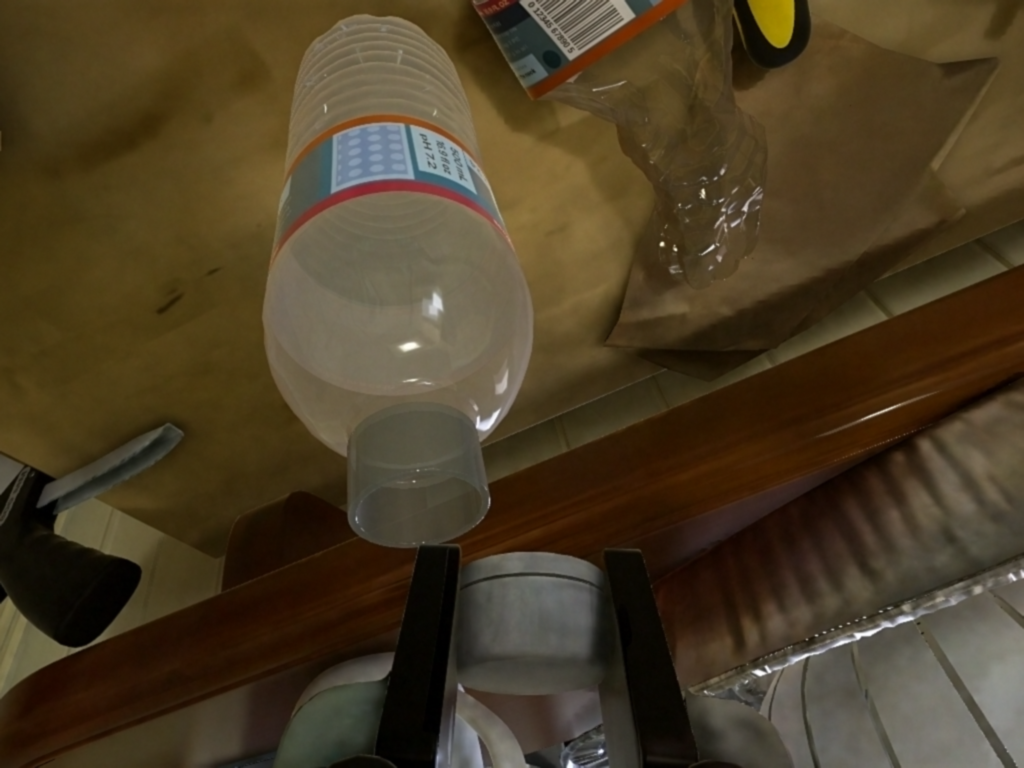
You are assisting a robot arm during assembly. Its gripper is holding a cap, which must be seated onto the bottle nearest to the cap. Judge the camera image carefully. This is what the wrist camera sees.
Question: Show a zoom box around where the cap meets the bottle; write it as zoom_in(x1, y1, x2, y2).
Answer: zoom_in(240, 188, 820, 768)
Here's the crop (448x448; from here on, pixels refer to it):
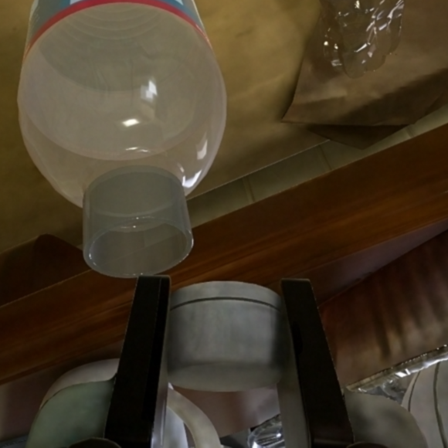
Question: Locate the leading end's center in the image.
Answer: (222, 304)
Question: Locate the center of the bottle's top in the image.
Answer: (139, 250)
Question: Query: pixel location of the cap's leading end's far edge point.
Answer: (223, 324)
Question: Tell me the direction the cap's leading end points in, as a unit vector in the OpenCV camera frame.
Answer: [0.00, -0.77, 0.63]
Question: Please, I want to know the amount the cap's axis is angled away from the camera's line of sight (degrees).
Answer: 69°
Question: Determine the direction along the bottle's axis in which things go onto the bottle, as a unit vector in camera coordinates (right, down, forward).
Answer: [-0.18, -0.71, 0.68]
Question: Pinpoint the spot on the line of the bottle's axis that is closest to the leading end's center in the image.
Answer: (145, 312)
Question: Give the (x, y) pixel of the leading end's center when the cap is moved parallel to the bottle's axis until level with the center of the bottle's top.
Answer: (210, 245)
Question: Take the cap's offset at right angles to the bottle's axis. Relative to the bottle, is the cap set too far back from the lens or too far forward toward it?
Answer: Too far back from the lens, 3.1 mm.
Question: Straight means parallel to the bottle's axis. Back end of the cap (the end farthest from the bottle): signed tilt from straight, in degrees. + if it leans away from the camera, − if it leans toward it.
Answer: 4°
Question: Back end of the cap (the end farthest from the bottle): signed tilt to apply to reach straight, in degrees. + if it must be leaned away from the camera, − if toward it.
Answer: -4°
